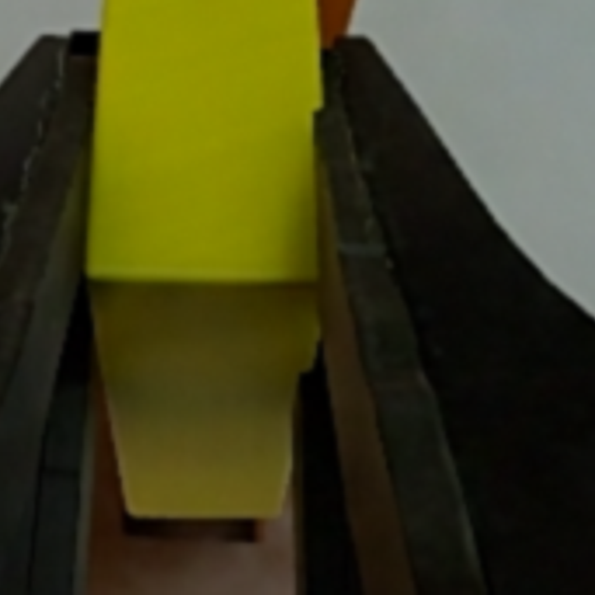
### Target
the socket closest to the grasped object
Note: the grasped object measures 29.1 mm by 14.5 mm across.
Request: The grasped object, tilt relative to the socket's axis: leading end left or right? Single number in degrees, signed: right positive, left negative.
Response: 3.7
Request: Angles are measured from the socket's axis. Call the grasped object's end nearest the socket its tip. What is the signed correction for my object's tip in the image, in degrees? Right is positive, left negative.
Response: -3.7°
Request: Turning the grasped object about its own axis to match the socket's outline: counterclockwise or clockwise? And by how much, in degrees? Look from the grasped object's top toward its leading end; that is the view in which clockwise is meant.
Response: 1.8 deg clockwise
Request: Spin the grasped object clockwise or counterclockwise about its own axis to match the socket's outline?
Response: Clockwise
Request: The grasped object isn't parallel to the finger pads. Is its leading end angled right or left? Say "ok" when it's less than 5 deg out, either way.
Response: ok
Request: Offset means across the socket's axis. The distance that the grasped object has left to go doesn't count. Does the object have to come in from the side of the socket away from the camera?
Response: No
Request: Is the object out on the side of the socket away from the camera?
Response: No
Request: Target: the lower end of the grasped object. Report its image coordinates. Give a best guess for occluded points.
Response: (204, 385)
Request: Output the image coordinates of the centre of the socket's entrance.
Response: (198, 417)
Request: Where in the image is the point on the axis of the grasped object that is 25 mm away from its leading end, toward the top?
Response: (205, 289)
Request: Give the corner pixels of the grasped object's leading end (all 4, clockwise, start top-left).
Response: (136, 258), (273, 260), (280, 519), (127, 517)
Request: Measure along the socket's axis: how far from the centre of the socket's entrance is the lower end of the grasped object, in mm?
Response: 19.4 mm
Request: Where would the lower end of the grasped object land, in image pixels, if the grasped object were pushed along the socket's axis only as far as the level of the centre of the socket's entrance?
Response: (192, 437)
